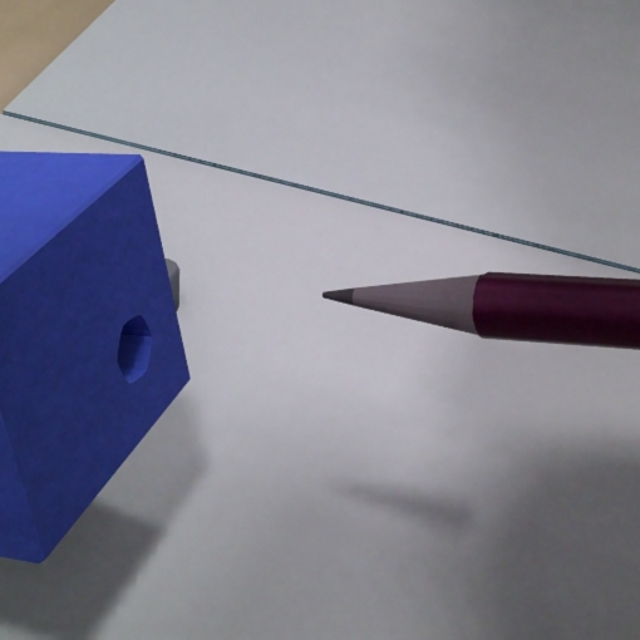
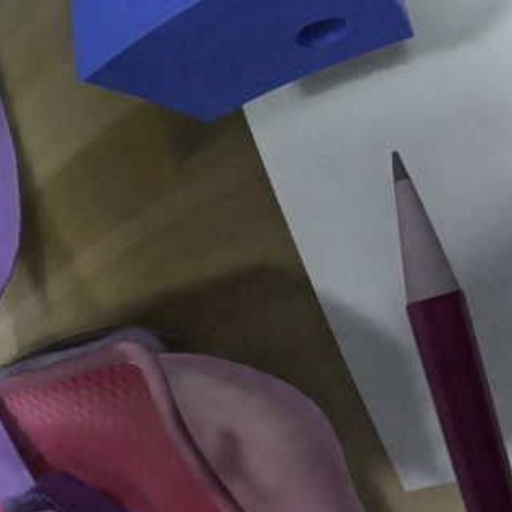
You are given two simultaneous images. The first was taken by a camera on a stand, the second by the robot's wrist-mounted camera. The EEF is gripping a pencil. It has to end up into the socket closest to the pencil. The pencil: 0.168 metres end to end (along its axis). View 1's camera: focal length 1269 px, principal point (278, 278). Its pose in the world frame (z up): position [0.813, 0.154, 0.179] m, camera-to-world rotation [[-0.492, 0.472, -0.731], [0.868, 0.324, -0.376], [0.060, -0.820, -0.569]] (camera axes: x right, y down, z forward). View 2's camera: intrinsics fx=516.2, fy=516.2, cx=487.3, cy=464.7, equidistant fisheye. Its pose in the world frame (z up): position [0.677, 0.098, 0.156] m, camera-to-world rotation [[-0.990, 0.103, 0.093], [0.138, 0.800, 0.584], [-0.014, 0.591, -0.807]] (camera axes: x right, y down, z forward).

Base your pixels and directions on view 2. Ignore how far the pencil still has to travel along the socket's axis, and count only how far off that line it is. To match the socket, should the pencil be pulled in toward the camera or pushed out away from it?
Pushed out
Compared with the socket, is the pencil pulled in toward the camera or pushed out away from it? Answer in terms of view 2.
Pulled in
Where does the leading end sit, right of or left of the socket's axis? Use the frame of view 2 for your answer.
right
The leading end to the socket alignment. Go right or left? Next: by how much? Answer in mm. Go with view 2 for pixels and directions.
5.2 mm left
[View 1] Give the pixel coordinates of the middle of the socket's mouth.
(134, 348)
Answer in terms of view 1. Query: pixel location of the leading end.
(323, 294)
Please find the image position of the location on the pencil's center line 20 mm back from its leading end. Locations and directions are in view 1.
(473, 304)
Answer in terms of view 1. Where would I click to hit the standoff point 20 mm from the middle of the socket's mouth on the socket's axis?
(267, 361)
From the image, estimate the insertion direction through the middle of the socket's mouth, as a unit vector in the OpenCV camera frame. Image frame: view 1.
[-0.91, -0.06, 0.40]
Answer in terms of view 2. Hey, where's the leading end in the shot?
(394, 151)
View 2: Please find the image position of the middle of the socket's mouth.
(323, 33)
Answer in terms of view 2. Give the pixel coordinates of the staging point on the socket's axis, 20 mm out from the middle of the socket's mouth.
(352, 138)
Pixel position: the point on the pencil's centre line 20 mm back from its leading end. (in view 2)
(432, 289)
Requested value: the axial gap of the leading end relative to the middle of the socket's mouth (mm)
26.2
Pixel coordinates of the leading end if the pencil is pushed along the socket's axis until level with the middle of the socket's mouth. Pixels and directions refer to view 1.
(147, 282)
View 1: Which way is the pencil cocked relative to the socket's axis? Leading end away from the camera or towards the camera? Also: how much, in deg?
1° away
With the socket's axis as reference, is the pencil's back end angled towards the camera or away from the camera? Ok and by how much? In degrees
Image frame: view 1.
1° towards
